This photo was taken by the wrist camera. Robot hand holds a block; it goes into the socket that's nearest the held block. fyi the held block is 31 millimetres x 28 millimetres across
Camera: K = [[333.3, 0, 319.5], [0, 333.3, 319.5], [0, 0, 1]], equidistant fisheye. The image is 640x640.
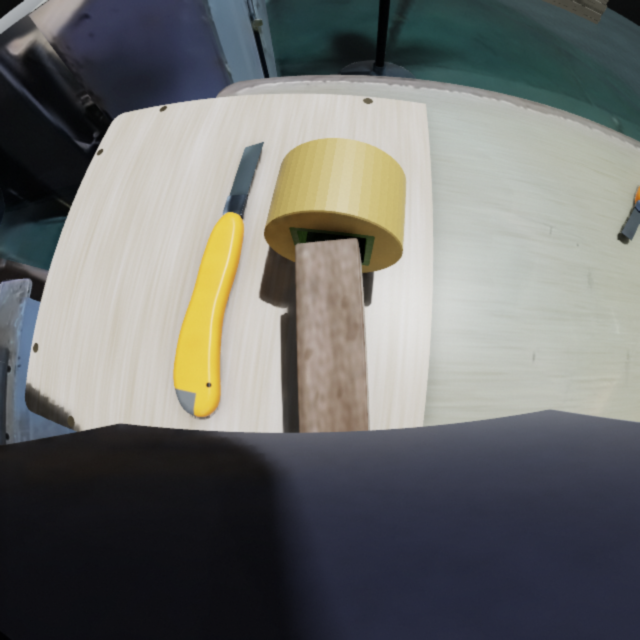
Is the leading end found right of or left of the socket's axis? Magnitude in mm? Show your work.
Leading end at x=329, y=250, socket at x=332, y=247
Gap along the axis ≈ 5.7 mm
Pushed straight in, it lands at x=331, y=241
Its miss has a component of 2.1 px left
Scale that way ≈ 1.85 px/mm
Offset = 2.1 / 1.85 = 1.1 mm
Answer: 1.1 mm left
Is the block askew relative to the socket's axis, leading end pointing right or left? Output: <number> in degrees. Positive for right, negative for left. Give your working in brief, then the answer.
Leading end at x=329, y=250
50 mm back along its center line: x=333, y=346
If it were straight, that would be at x=315, y=345
The difference has a component of 18.5 px right
At about 2.06 px/mm, that's 18.5 / 2.06 = 9.0 mm
Its tail end leans asin(9.0 / 50) = 10° that way, so its leading end points left
Answer: -10
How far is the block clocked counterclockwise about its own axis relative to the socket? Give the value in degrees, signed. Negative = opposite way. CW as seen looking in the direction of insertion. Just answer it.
6
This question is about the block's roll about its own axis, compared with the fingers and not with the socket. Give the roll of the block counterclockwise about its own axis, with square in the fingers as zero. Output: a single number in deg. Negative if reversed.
7
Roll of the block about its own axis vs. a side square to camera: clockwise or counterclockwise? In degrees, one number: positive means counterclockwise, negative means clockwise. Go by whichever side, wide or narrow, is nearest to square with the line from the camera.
7
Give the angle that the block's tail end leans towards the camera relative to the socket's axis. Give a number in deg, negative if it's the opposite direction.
-1
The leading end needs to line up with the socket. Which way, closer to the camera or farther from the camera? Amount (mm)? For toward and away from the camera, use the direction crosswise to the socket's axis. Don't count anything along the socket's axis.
8.1 mm farther
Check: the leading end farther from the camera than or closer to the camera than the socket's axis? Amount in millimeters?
8.1 mm closer
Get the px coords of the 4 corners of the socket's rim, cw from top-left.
x=296, y=230, x=367, y=238, x=363, y=263, x=303, y=256
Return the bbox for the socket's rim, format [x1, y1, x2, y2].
[296, 230, 367, 263]
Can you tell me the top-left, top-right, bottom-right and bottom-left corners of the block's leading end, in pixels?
x=294, y=243, x=357, y=237, x=361, y=258, x=306, y=262
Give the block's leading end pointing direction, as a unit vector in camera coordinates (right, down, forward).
[-0.03, -0.98, 0.19]
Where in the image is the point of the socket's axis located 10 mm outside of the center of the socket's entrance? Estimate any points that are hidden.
x=330, y=264
